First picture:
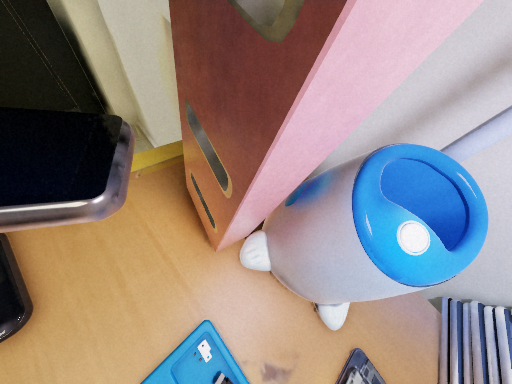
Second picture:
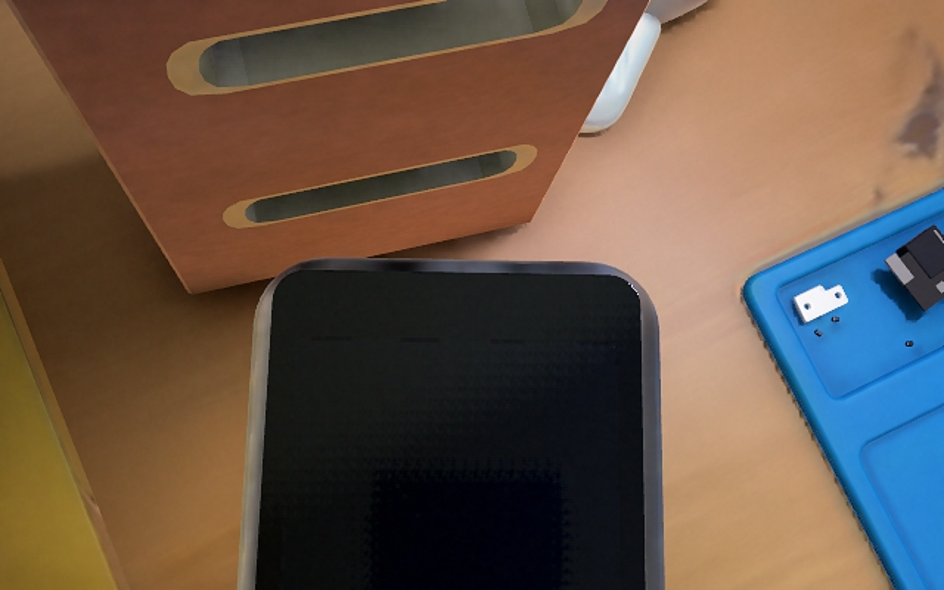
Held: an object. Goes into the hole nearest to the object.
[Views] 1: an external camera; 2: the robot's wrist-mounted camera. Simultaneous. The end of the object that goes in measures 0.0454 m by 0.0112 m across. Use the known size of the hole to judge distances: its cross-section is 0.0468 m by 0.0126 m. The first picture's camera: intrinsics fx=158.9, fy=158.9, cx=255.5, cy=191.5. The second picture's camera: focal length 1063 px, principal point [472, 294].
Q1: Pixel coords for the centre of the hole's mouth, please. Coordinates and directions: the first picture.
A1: [205, 146]

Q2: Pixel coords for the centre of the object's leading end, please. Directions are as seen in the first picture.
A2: [130, 160]

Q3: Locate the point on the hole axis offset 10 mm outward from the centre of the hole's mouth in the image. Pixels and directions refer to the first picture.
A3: [182, 150]

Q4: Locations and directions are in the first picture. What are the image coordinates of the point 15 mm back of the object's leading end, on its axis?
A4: [75, 161]

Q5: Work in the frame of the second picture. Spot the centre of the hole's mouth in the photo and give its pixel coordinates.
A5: [396, 35]

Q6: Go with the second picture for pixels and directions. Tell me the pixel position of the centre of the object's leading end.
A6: [457, 262]

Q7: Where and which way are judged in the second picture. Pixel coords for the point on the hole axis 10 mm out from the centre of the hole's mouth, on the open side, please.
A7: [416, 111]

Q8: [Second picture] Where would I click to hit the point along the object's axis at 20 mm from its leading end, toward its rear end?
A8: [454, 438]

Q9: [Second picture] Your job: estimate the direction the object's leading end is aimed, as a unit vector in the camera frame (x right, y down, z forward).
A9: [0.02, -0.98, 0.21]

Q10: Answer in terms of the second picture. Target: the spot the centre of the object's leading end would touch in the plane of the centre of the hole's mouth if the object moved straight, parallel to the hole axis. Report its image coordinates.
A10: [399, 36]

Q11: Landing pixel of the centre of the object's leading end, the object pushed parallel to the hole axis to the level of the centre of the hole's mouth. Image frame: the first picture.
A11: [205, 147]

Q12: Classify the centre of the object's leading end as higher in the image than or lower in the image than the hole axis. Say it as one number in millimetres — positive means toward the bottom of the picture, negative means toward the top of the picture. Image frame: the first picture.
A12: 1

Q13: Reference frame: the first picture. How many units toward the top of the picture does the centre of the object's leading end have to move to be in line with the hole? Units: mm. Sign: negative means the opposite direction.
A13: 1

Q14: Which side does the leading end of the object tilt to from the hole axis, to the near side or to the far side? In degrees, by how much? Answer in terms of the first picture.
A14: 11° to the near side

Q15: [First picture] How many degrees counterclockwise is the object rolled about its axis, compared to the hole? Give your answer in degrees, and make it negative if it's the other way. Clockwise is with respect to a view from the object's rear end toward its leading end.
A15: 6

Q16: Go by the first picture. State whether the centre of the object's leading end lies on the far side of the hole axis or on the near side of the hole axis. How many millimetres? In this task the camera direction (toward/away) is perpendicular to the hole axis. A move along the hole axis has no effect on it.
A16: 0 mm
